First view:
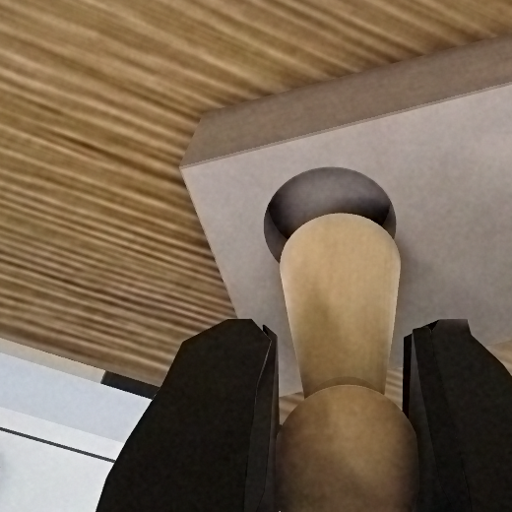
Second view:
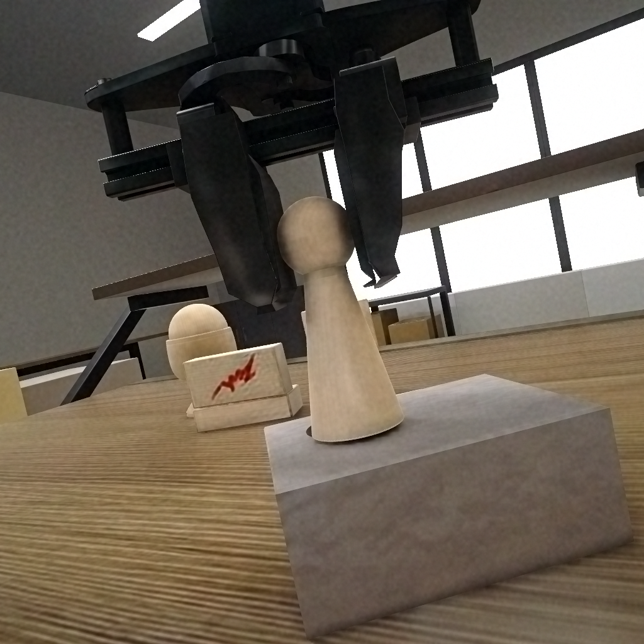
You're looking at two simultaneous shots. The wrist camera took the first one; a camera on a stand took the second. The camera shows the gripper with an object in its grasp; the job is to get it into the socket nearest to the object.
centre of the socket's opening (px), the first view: [330, 227]
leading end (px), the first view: [340, 266]
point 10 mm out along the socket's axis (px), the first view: [331, 253]
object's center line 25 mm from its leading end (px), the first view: [342, 345]
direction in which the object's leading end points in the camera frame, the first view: [-0.05, -0.36, 0.93]
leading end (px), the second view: [358, 426]
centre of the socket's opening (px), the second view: [352, 422]
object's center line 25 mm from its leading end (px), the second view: [337, 332]
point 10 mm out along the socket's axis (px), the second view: [345, 386]
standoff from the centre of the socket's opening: 0.8 mm
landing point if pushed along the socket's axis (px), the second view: [358, 429]
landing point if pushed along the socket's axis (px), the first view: [340, 263]
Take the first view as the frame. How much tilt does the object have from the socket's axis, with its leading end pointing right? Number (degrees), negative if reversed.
1
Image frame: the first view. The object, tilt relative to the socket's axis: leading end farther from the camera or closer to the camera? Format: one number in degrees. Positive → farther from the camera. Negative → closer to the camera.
1
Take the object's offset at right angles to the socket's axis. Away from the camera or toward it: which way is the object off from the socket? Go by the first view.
away
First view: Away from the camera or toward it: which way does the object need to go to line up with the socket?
toward
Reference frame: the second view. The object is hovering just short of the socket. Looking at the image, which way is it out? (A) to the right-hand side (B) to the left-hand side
A
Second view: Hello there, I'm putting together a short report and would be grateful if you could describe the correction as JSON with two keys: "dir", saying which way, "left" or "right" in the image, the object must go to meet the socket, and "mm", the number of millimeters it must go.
{"dir": "left", "mm": 1.2}
